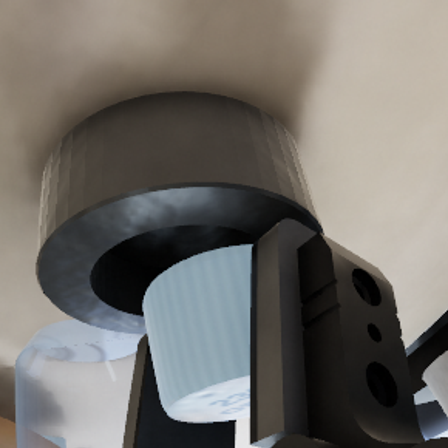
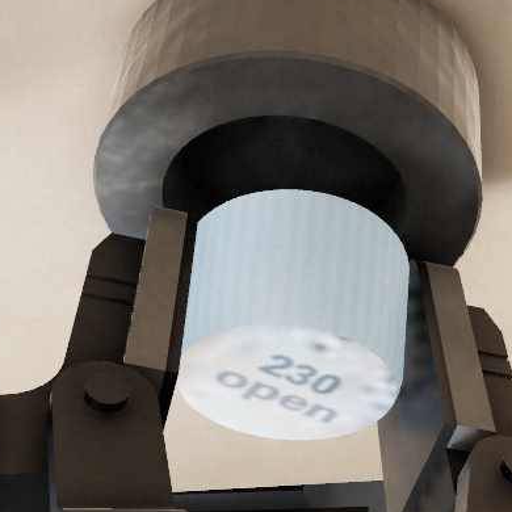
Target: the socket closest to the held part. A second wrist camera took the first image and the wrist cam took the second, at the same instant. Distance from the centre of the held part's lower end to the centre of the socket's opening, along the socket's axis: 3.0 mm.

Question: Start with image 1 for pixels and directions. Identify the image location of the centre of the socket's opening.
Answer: (183, 278)
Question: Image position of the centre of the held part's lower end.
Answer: (228, 290)
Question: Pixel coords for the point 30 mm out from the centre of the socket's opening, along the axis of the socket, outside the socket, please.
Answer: (204, 430)
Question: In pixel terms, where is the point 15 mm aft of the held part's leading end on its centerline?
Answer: (245, 361)
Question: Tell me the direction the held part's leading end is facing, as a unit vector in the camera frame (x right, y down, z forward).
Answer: [-0.23, -0.82, 0.52]
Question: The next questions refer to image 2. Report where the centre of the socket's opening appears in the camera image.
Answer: (284, 208)
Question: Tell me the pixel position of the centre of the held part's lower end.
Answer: (295, 261)
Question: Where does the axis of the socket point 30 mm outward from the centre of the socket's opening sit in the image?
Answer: (265, 376)
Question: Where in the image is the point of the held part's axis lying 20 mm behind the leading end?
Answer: (286, 373)
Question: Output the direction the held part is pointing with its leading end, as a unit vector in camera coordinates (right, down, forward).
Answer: [0.09, -0.82, 0.56]
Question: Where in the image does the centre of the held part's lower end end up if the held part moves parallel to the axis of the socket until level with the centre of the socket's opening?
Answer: (297, 246)
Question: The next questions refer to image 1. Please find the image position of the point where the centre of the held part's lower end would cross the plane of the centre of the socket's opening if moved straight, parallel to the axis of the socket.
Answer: (226, 276)
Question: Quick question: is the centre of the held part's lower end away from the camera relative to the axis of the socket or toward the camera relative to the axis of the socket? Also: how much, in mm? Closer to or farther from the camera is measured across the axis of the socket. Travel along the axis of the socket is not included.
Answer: Away, 1.7 mm
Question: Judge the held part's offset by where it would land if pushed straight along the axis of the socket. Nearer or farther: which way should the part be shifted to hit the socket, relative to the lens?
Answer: Nearer
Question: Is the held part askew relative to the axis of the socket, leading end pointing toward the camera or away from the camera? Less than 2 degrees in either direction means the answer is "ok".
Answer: ok
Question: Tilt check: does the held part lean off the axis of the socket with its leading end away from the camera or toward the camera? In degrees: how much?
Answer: Toward, 1 degree
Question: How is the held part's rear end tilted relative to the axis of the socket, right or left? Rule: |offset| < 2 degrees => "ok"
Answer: Right
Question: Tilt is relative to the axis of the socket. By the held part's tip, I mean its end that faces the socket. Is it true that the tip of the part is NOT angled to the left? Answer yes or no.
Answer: no
